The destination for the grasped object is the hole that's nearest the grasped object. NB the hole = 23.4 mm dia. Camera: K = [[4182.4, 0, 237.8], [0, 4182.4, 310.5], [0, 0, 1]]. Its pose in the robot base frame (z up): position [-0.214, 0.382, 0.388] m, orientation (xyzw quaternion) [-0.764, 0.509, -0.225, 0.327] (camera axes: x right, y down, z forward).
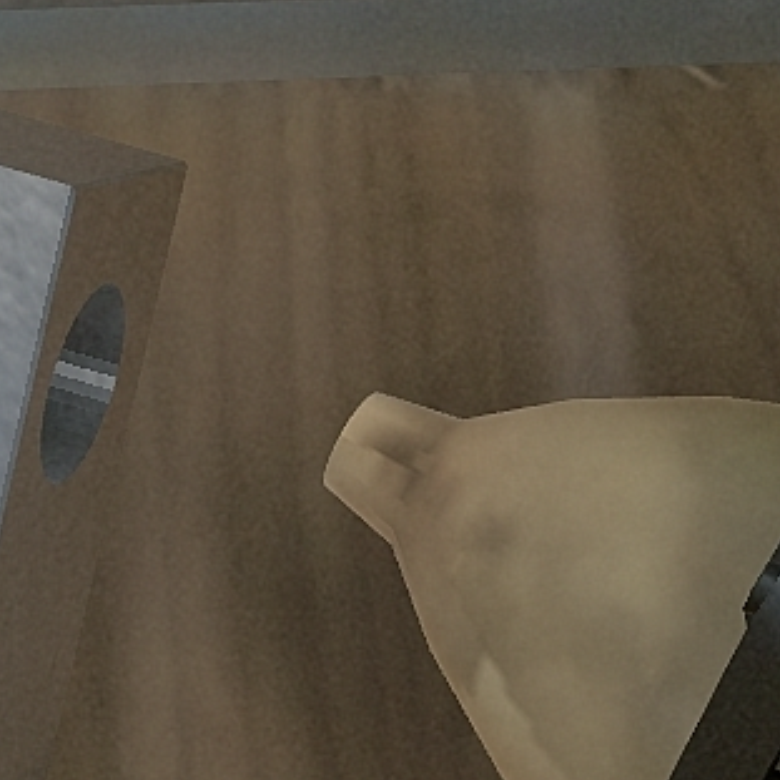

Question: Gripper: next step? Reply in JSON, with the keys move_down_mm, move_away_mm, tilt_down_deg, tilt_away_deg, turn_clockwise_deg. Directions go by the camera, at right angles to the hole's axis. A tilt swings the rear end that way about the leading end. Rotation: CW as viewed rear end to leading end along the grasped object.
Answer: {"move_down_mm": 2.8, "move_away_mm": -2.5, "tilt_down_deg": -13, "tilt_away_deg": 1, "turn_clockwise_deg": 0}
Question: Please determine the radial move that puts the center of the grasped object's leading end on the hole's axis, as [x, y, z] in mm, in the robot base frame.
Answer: [-3.8, 0.0, 0.0]
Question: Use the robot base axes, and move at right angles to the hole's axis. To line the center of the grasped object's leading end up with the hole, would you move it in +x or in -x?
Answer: -x
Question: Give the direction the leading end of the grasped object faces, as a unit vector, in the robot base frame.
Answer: [0.17, 0.97, 0.14]
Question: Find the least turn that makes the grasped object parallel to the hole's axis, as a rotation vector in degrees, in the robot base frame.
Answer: [-8, 0, 10]
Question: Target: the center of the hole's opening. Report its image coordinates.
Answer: (83, 383)
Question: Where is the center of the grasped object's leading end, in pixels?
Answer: (345, 435)
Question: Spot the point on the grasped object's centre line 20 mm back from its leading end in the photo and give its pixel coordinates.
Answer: (498, 522)
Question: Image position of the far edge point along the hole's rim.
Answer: (112, 392)
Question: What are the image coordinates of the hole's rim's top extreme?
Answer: (112, 283)
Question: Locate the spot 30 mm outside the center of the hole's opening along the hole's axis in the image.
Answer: (331, 457)
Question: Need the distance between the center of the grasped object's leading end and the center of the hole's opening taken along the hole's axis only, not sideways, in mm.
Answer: 30.2
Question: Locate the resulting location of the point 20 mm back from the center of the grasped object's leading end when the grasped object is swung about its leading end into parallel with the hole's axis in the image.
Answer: (515, 485)
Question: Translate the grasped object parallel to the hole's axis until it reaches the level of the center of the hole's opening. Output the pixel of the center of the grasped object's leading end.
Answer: (96, 361)
